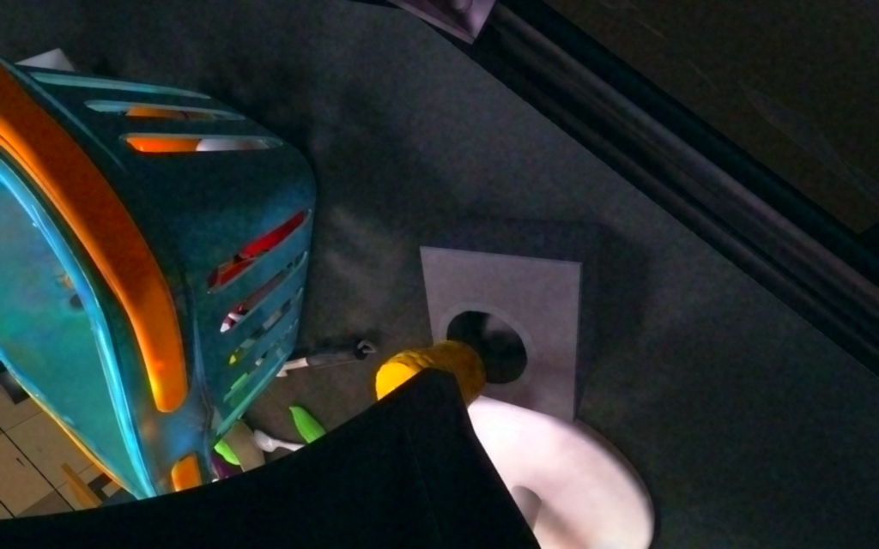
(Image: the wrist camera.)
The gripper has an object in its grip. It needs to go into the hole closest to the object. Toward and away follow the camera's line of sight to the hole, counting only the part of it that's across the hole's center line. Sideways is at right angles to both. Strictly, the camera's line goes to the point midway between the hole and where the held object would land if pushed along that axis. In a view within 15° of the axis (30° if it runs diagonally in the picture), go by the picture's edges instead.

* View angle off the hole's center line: 44 degrees

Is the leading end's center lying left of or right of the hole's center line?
Left

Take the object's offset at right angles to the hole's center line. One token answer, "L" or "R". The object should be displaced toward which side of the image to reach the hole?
R
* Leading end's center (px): (463, 365)

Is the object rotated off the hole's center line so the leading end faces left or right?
Right

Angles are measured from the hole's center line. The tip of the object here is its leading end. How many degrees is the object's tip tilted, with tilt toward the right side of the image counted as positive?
13°
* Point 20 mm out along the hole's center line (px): (464, 377)
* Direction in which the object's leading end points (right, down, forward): [0.64, -0.28, 0.71]
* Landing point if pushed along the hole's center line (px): (466, 360)
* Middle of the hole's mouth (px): (484, 348)

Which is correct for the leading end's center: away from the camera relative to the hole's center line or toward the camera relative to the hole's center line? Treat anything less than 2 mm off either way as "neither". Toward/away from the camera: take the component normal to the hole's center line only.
Away

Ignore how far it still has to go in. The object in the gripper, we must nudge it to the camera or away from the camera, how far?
To the camera, 12.7 mm.
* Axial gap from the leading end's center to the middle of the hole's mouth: 4.0 mm
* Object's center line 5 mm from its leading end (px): (456, 371)
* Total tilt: 13 degrees
